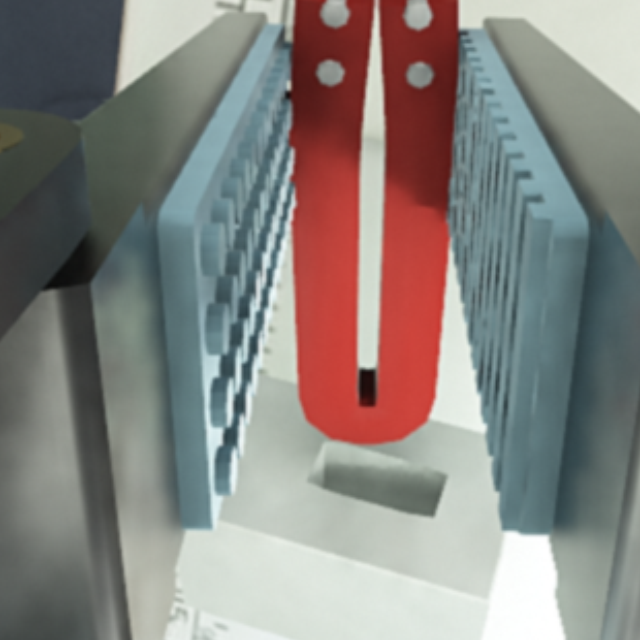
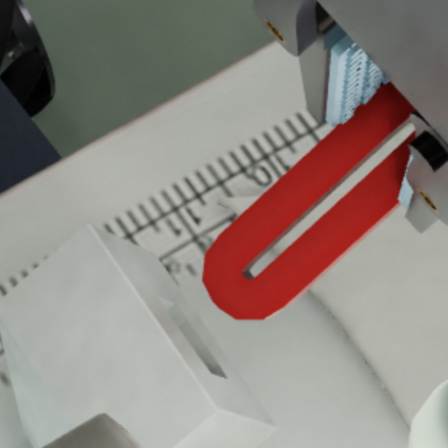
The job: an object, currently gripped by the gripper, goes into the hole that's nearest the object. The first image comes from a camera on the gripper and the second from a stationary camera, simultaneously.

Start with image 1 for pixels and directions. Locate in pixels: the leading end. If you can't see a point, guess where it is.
(366, 425)
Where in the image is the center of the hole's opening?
(377, 478)
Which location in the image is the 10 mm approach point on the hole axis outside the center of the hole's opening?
(381, 433)
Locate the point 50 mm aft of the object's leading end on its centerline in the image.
(373, 128)
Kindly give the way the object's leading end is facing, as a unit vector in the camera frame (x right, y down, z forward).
[-0.03, 0.76, 0.65]
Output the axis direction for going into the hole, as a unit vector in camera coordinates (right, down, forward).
[-0.06, 0.75, 0.66]
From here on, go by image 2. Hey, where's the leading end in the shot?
(219, 303)
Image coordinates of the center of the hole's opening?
(192, 337)
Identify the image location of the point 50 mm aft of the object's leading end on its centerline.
(407, 130)
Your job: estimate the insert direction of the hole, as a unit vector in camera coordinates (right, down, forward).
[-0.74, 0.64, 0.19]
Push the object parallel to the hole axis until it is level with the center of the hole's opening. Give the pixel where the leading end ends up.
(190, 327)
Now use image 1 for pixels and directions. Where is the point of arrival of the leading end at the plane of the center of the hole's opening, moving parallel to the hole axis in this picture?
(363, 458)
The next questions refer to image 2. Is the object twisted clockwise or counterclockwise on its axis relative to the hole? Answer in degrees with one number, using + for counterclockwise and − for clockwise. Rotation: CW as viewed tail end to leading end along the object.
17
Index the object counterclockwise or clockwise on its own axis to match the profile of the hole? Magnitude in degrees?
Clockwise, 17 degrees
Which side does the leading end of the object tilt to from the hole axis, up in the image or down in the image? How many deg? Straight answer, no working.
Down, 2 degrees
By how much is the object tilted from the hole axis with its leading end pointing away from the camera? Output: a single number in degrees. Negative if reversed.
0
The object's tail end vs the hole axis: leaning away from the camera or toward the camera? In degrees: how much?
0 degrees
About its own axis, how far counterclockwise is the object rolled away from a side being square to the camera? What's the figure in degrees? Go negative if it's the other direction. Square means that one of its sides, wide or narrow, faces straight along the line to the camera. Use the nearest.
-6
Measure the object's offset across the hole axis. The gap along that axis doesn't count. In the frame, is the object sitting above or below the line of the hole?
Above
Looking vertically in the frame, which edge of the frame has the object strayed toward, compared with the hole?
The top edge
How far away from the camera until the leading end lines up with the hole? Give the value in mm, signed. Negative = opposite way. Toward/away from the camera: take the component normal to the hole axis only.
-3.8
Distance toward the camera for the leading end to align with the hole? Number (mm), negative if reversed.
3.8
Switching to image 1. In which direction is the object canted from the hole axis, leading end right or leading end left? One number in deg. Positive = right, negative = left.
2
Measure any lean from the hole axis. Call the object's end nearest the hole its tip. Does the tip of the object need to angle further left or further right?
Further left
